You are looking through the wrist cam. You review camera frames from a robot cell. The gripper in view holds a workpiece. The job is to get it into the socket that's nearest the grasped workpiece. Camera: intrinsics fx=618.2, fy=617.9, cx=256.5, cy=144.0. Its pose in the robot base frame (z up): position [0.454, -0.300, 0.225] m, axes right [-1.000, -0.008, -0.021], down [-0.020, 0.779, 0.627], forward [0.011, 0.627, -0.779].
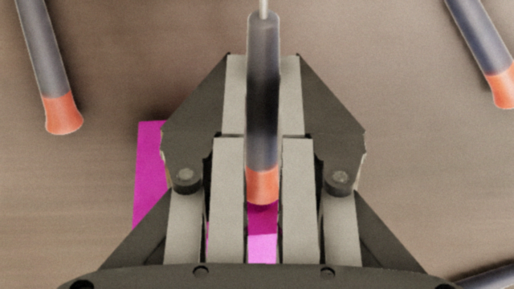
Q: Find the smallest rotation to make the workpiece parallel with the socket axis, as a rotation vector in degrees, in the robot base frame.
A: [10, 0, 0]
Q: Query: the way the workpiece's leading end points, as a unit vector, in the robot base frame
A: [0.00, 0.98, -0.18]
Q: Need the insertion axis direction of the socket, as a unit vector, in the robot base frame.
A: [0.01, 1.00, 0.00]
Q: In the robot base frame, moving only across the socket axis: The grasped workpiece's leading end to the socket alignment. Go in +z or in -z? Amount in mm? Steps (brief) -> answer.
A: Move right ≈ -3.3 mm, along [-1.00, 0.01, -0.01]
Move away from the camera ≈ -0.5 mm, along [0.01, 0.00, -1.00]
z: -3.3 × -0.01 + -0.5 × -1.0 = 0.5 mm
Final answer: +z, 0.5 mm
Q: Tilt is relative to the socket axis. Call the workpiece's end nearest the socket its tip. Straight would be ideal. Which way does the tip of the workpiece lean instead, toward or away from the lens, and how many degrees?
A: Away from the lens, 10°
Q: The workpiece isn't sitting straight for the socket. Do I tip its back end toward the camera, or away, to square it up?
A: Away
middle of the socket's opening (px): x=252, y=196
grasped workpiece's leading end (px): x=261, y=188
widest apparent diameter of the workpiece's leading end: 43 px
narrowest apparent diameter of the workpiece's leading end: 35 px
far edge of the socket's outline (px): x=252, y=180
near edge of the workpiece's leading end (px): x=261, y=206
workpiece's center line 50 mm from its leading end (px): x=262, y=93
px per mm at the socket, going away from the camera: 1.8
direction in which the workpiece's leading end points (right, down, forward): [0.00, 0.66, 0.75]
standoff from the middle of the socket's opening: 3.9 mm
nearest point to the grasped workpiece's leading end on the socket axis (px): x=252, y=189
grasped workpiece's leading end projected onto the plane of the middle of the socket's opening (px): x=261, y=196
